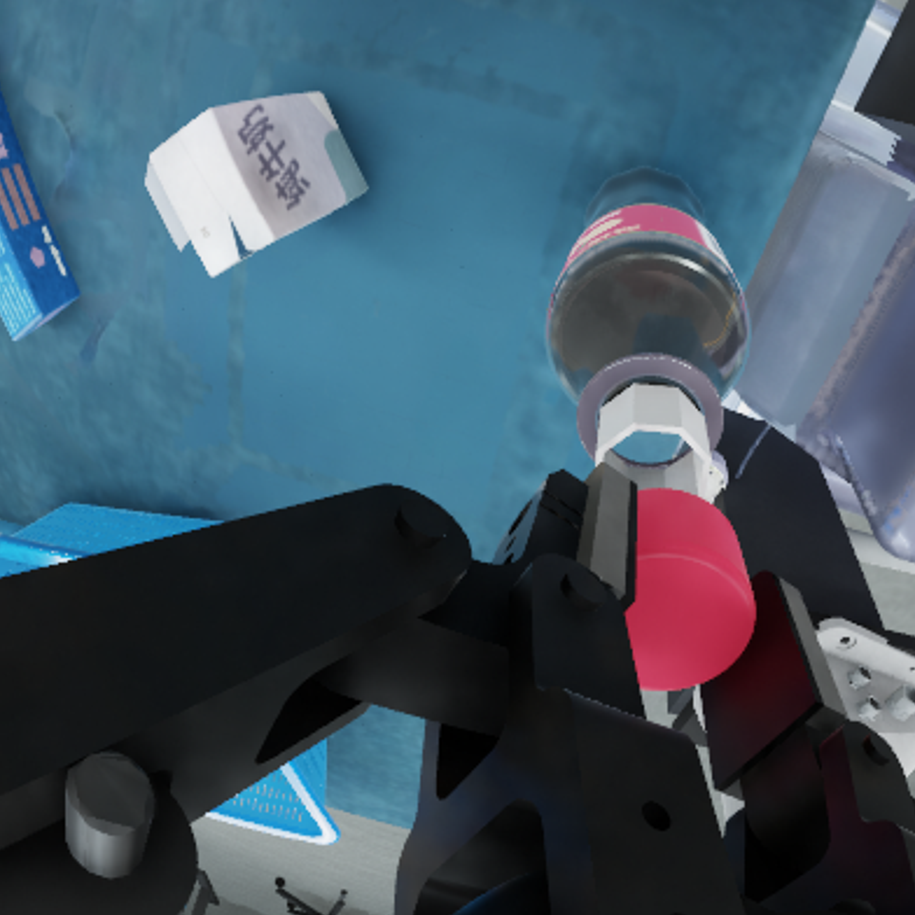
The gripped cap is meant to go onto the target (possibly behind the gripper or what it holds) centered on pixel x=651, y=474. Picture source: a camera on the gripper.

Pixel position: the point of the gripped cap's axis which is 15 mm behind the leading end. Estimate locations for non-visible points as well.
(662, 608)
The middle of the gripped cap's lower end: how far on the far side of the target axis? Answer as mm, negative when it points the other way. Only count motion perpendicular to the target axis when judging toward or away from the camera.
6.0
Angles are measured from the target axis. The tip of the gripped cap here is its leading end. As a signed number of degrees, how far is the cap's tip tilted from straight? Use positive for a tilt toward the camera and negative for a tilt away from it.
-9.9°
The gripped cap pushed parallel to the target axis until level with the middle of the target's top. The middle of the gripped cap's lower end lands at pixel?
(656, 498)
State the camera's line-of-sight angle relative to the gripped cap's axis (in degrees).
31.4
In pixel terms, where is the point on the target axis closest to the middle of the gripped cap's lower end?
(653, 536)
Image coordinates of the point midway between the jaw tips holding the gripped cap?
(669, 584)
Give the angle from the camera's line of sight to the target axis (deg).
33.9
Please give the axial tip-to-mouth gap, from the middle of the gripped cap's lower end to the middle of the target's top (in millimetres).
19.9
